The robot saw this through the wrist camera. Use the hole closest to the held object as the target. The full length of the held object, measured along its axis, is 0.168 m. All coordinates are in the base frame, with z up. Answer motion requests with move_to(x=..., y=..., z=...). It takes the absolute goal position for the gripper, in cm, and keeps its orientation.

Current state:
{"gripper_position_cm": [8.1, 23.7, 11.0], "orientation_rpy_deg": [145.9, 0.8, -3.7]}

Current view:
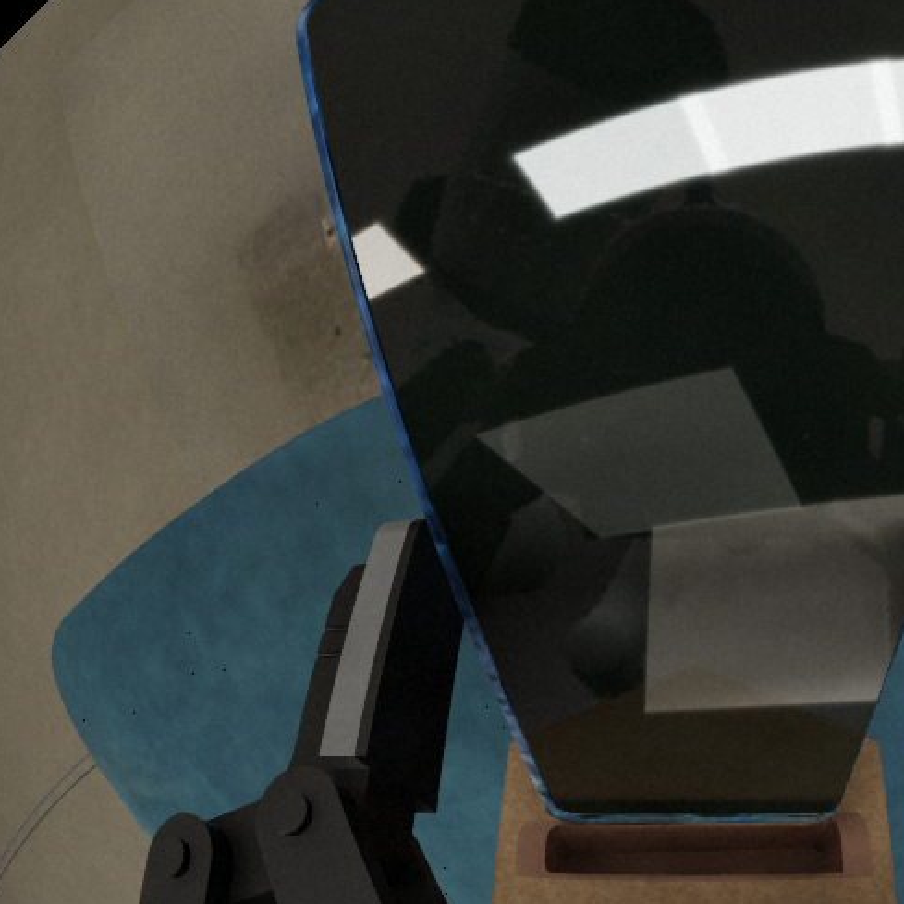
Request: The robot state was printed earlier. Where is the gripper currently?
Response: [8.1, 23.7, 11.0]
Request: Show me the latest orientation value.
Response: [145.9, 0.8, -3.7]
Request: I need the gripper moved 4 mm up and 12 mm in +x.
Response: move_to(x=9.3, y=23.7, z=11.4)
